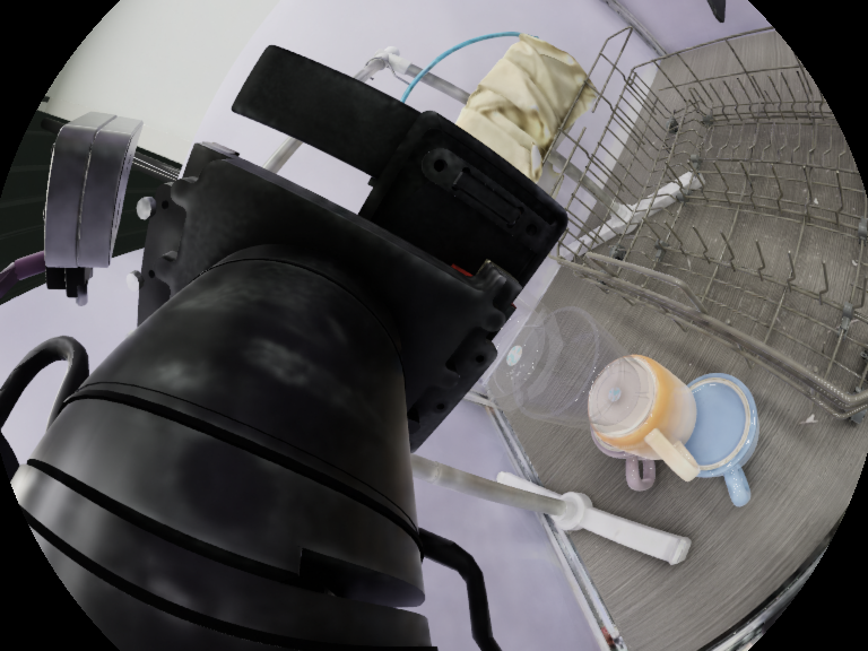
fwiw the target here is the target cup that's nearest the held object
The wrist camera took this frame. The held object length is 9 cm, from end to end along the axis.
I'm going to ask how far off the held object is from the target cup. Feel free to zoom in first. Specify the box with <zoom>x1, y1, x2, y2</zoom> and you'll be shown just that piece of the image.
<zoom>360, 280, 650, 570</zoom>
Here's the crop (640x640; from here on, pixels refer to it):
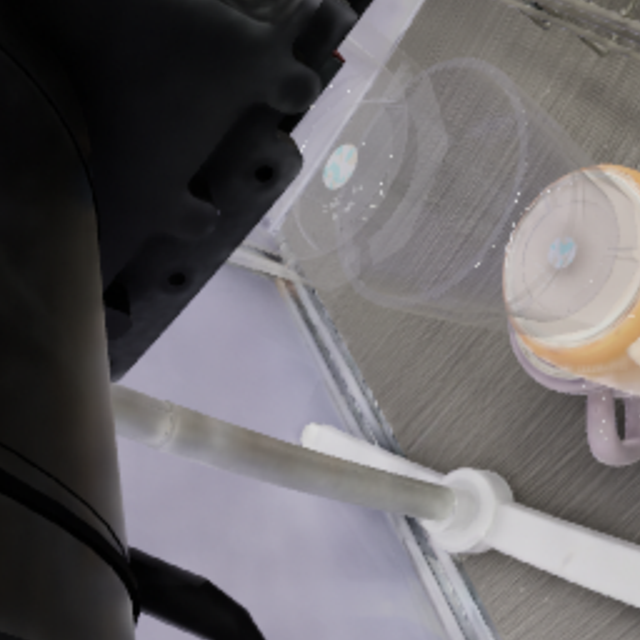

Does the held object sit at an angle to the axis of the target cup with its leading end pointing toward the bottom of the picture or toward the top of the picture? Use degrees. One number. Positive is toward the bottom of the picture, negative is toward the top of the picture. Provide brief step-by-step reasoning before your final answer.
Leading end at (355, 174)
10 mm back along its center line: (328, 159)
If it were straight, that would be at (327, 161)
The difference has a component of 1.9 px toward the top of the picture
At about 3.76 px/mm, that's 1.9 / 3.76 = 0.5 mm
Its back end leans asin(0.5 / 10) = 3° that way, so its leading end points toward the bottom of the picture
Final answer: +3

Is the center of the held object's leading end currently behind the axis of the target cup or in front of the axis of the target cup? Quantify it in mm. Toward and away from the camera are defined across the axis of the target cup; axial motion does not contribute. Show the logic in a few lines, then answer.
Leading end at (355, 174), target cup at (421, 178)
Gap along the axis ≈ 32.6 mm
Pushed straight in, it lands at (433, 213)
Its miss has a component of 26.4 px toward the viewer
Scale that way ≈ 2.1 px/mm
Offset = 26.4 / 2.1 = 12.6 mm
Final answer: 12.6 mm in front
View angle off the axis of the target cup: 50°
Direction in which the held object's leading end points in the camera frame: [0.83, 0.45, 0.32]
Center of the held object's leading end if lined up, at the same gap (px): (345, 138)
